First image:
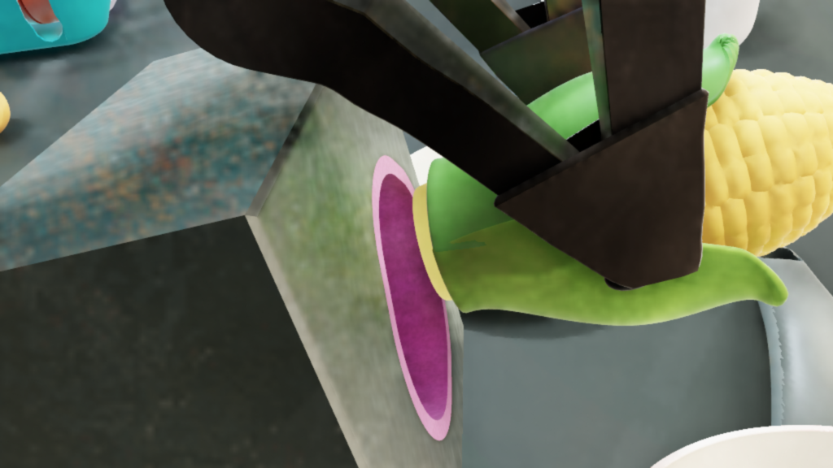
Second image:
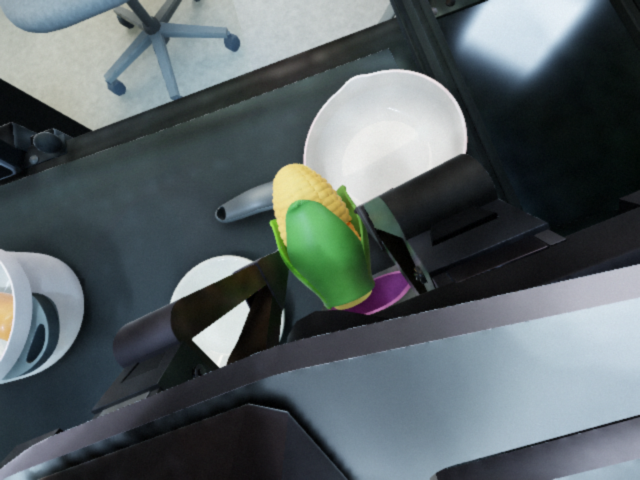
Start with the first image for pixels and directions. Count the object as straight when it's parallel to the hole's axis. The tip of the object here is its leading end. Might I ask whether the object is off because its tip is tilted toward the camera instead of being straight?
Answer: No
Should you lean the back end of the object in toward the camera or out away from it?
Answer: away
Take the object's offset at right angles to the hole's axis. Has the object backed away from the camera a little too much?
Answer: Yes
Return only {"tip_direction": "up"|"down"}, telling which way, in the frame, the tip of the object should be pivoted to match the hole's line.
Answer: {"tip_direction": "up"}
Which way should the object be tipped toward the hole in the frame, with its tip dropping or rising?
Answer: rising
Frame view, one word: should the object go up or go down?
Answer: down
